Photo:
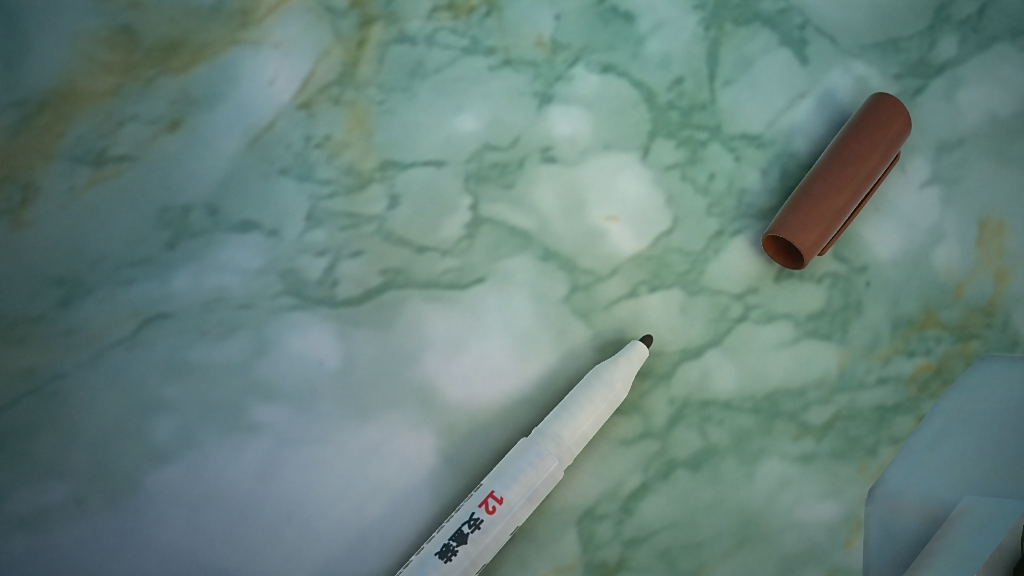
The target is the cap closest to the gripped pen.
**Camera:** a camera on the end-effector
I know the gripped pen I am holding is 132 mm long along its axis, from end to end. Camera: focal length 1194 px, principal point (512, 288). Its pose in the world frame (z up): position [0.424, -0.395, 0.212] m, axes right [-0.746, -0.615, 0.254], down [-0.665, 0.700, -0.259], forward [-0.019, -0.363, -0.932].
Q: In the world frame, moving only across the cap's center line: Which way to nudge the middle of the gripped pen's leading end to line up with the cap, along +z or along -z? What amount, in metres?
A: 0.0013 m +z
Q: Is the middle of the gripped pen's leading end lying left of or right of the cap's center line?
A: left
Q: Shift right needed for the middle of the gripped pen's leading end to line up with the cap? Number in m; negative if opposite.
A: +0.0099
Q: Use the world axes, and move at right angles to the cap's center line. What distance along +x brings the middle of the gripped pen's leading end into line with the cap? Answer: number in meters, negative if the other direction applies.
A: -0.0098
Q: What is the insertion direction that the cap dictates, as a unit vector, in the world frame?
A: [0.00, -1.00, 0.01]
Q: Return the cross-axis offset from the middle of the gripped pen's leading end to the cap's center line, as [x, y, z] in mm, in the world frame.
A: [-9.8, 0.0, 1.3]
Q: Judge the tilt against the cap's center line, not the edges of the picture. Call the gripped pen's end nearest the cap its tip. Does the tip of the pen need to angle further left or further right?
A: Further left
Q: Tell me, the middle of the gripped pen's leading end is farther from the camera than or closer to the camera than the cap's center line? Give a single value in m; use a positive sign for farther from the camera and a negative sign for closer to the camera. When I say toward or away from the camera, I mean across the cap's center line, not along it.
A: -0.0004
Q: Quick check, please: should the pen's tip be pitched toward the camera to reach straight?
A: Yes
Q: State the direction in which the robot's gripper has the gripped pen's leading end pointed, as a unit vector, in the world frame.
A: [-0.06, -1.00, -0.05]
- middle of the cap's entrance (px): (783, 252)
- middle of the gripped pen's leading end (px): (651, 335)
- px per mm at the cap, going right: 5.1
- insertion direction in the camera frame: [0.62, -0.70, 0.35]
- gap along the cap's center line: 0.0318 m
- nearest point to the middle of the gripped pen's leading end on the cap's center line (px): (692, 368)
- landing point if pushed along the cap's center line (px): (743, 221)
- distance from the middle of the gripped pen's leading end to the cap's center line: 0.0099 m
